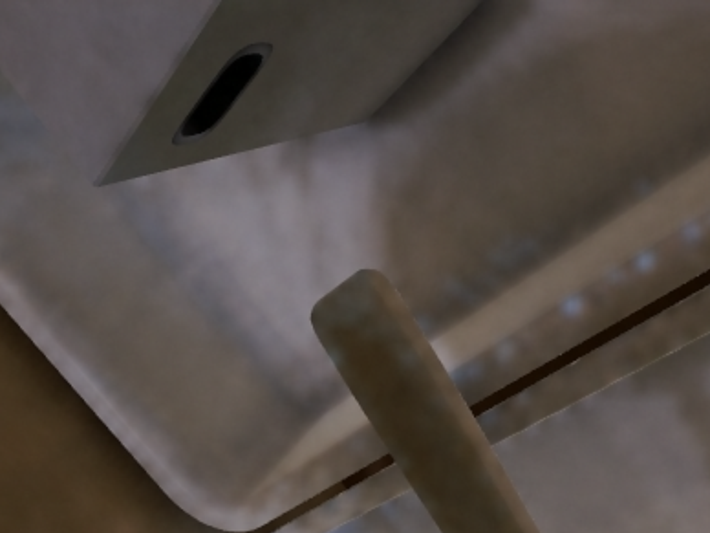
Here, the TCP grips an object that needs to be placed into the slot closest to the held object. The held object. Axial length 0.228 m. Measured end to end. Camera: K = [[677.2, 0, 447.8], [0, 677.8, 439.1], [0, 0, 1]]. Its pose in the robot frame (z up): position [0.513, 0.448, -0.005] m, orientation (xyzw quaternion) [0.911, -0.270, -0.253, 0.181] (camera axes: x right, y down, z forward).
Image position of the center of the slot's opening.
(221, 96)
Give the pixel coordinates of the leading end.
(338, 285)
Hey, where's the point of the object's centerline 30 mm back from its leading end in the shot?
(449, 466)
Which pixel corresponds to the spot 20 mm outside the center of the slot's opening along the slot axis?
(308, 216)
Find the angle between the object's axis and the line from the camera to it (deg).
83°
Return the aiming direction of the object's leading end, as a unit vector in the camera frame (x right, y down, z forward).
[-0.51, -0.84, -0.16]
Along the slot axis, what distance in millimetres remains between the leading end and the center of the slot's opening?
31.3 mm
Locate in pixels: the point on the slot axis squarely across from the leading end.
(354, 279)
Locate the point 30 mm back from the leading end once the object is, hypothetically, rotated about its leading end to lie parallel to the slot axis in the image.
(463, 455)
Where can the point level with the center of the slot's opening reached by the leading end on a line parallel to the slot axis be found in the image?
(190, 85)
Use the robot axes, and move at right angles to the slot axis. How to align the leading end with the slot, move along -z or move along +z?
-z
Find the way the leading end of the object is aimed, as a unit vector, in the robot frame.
[0.05, 1.00, -0.08]
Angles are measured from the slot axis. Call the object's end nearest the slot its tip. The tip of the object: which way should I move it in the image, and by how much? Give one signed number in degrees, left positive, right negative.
5°
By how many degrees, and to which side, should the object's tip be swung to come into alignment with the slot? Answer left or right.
5 degrees, left
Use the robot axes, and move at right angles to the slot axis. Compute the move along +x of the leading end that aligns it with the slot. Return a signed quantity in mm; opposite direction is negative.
-2.9
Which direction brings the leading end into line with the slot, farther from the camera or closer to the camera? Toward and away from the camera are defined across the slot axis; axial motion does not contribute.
Farther
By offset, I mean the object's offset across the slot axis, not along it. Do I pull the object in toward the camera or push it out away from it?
Push it out away from the camera, 8.9 mm.
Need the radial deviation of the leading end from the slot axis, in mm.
9.2 mm
